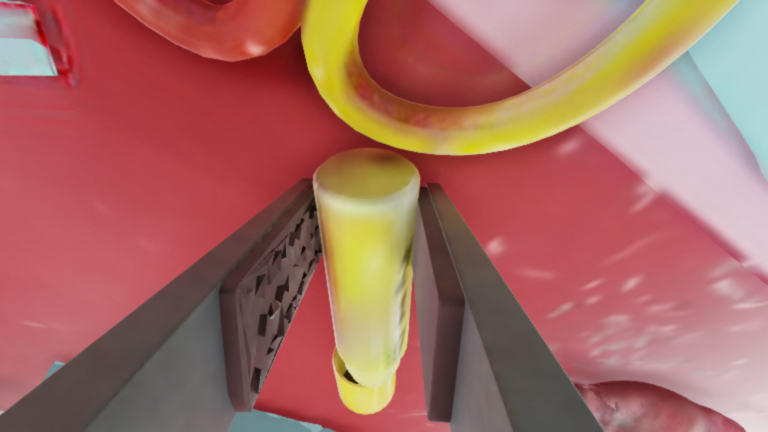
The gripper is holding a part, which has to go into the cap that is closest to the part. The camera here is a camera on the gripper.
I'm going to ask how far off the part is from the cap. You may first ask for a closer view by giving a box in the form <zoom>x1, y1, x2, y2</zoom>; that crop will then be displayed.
<zoom>240, 142, 530, 432</zoom>
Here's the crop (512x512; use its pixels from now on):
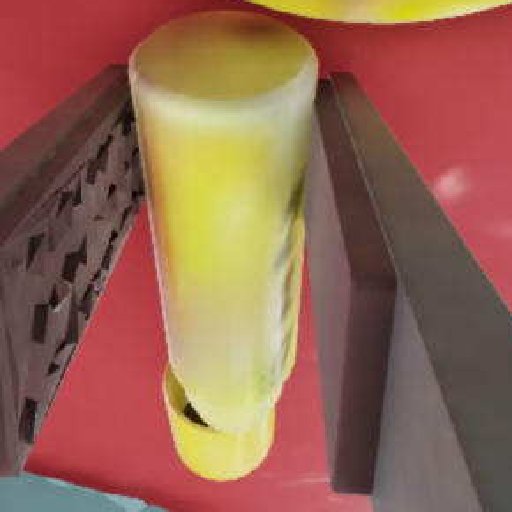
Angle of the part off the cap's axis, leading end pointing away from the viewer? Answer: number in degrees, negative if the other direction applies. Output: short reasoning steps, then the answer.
Leading end at [234, 391]
50 mm back along its center line: [228, 226]
If it were straight, that would be at [226, 242]
The difference has a component of 16.5 px away from the viewer
At about 5.07 px/mm, that's 16.5 / 5.07 = 3.3 mm
Its rear end leans asin(3.3 / 50) = 4° that way, so its leading end points toward the viewer
Answer: -4
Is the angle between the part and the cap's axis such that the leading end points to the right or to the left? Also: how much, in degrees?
Left, 1 degree
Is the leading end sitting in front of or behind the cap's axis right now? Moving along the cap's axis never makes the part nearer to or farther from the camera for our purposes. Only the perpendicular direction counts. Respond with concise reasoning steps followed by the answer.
Leading end at [234, 391], cap at [219, 378]
Gap along the axis ≈ 1.7 mm
Pushed straight in, it lands at [234, 395]
Its miss has a component of 18.6 px toward the viewer
Scale that way ≈ 4.58 px/mm
Offset = 18.6 / 4.58 = 4.1 mm
Answer: In front
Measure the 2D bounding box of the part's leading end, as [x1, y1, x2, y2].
[192, 354, 275, 433]
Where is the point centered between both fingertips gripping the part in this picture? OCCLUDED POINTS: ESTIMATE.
[229, 135]
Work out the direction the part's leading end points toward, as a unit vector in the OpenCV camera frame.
[0.00, 0.78, 0.62]
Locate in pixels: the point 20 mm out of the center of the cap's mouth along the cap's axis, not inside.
[215, 328]
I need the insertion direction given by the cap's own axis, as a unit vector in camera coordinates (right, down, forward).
[0.00, 0.74, 0.67]
